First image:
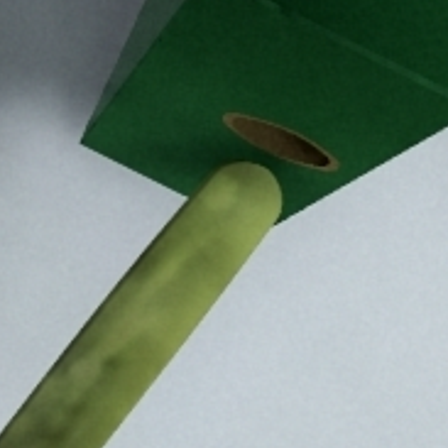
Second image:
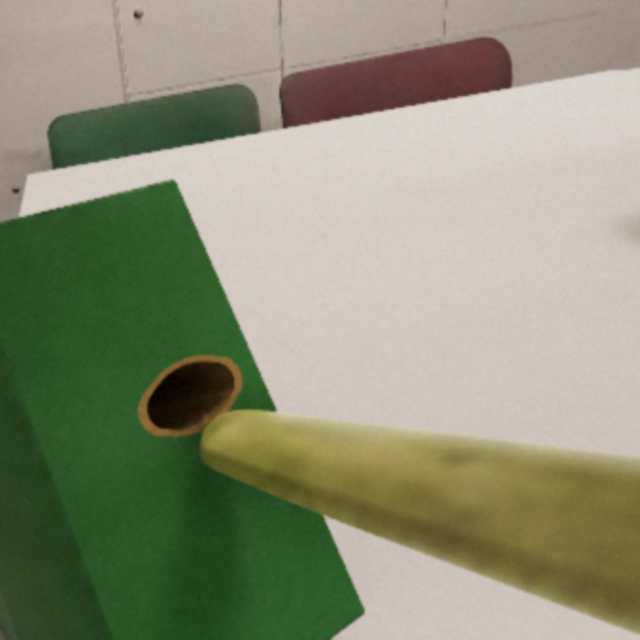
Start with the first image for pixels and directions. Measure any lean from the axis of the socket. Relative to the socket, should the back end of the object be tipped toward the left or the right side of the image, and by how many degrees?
Toward the right side, 14 degrees

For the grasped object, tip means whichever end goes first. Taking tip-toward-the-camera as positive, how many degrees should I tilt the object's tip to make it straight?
-2 degrees

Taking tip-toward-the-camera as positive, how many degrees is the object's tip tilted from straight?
2 degrees

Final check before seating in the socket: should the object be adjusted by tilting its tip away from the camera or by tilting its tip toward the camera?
It should be adjusted by tilting its tip 2° away from the camera.

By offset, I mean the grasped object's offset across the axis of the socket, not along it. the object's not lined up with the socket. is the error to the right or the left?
to the left

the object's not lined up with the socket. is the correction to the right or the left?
to the right

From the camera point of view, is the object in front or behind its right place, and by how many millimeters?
Behind, 6.8 mm
